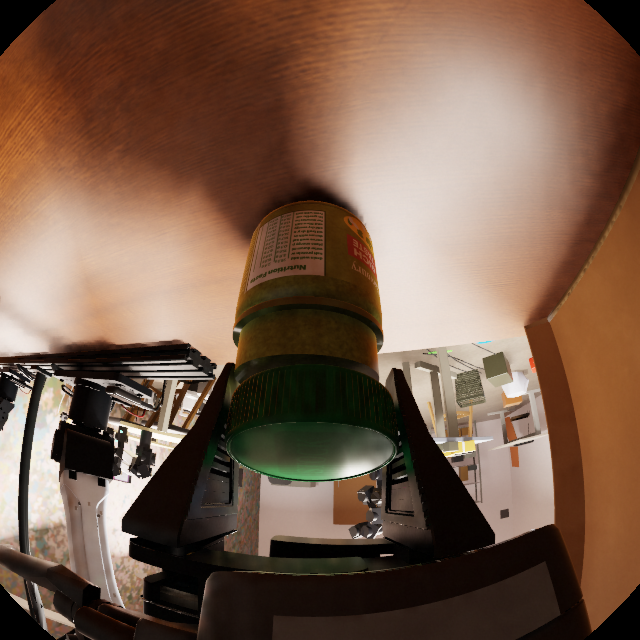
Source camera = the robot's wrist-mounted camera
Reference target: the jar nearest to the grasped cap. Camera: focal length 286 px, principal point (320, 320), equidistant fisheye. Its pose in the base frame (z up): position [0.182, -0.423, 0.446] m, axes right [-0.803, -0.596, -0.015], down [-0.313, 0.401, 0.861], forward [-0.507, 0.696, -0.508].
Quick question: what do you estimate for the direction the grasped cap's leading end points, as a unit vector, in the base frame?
[-0.17, 0.25, -0.95]

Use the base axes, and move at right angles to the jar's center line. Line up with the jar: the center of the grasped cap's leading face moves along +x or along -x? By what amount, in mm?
+x, 4.8 mm

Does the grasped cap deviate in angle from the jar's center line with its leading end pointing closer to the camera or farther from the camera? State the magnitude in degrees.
Farther, 18°

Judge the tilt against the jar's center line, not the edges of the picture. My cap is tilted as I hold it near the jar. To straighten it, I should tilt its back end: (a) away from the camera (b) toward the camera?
a

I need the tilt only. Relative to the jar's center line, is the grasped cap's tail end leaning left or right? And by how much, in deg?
0°

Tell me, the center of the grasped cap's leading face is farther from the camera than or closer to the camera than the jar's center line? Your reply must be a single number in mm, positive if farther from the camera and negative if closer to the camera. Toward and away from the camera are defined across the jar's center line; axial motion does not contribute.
4.7

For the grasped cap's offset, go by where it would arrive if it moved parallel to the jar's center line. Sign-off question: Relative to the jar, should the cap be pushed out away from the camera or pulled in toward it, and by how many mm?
In toward the camera, 4.7 mm

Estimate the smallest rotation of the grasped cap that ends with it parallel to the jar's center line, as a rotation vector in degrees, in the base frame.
[-15, -10, 0]

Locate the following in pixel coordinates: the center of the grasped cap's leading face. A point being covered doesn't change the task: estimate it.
(312, 414)

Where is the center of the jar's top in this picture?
(306, 383)

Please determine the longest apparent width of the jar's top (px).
147 px

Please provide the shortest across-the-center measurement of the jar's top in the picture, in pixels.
47 px

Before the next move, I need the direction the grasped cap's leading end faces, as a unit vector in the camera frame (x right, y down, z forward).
[0.00, -0.67, 0.75]

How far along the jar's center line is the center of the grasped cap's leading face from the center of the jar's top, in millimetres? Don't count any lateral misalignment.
12.0 mm

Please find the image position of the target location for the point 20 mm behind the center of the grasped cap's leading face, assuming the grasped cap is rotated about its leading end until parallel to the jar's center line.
(311, 462)

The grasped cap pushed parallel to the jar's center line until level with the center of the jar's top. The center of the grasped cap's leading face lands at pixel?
(312, 387)
